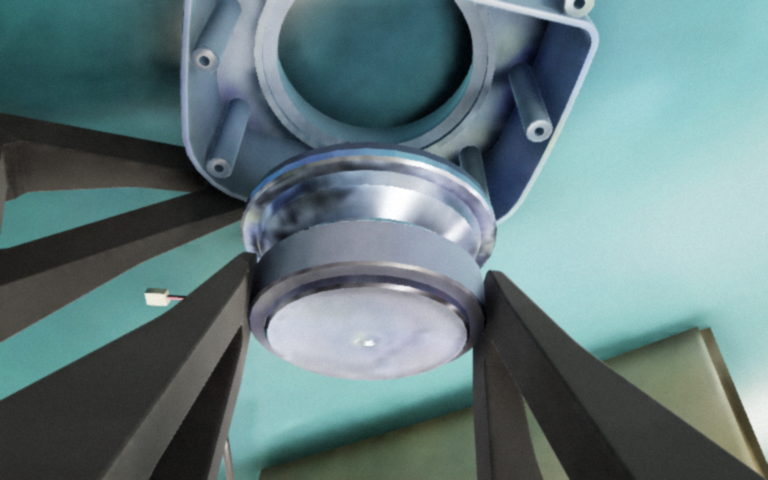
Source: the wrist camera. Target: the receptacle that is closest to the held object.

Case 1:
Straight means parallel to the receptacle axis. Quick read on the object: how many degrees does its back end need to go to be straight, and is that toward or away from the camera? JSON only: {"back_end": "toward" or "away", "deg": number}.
{"back_end": "toward", "deg": 12}
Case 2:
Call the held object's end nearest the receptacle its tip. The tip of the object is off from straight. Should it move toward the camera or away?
away
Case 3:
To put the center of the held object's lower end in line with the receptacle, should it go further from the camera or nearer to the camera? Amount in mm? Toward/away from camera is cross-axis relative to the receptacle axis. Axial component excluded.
18.1 mm nearer
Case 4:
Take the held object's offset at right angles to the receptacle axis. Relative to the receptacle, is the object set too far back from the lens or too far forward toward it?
Too far back from the lens, 18.1 mm.
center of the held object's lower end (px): [369, 229]
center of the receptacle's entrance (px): [373, 117]
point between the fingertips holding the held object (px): [368, 285]
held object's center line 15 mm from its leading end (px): [368, 289]
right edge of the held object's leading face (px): [491, 231]
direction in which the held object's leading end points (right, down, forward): [0.00, -0.81, 0.59]
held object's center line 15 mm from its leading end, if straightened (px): [367, 279]
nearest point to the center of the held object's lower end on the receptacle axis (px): [372, 158]
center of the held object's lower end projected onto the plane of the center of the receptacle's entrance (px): [370, 186]
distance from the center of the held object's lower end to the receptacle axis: 18.1 mm
